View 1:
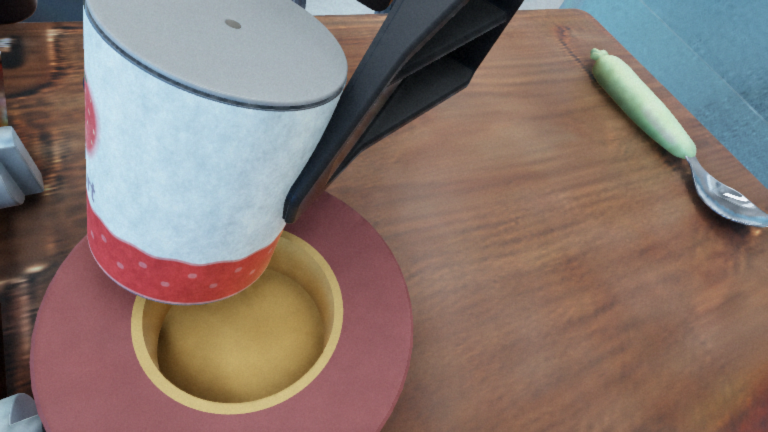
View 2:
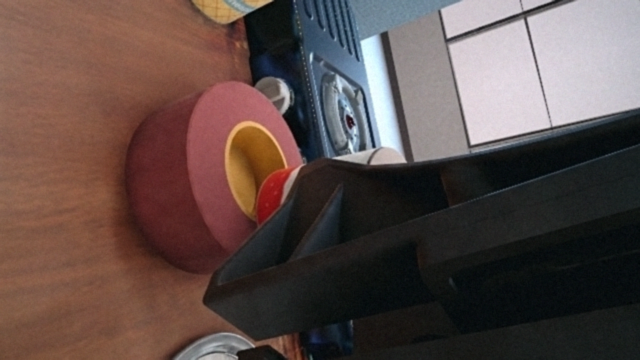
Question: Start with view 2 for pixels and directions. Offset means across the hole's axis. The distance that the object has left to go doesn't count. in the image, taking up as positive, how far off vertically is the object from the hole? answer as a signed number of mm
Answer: -23.1 mm
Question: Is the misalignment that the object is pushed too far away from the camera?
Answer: Yes
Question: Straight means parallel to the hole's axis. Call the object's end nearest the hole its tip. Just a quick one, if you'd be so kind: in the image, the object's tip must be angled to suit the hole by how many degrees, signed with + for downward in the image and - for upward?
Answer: +2°
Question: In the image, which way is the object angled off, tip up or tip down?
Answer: Tip up
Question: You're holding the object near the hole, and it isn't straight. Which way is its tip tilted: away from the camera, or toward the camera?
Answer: away
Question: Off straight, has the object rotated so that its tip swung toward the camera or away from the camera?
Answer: Away from the camera
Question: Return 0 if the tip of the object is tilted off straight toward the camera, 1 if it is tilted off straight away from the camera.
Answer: 1
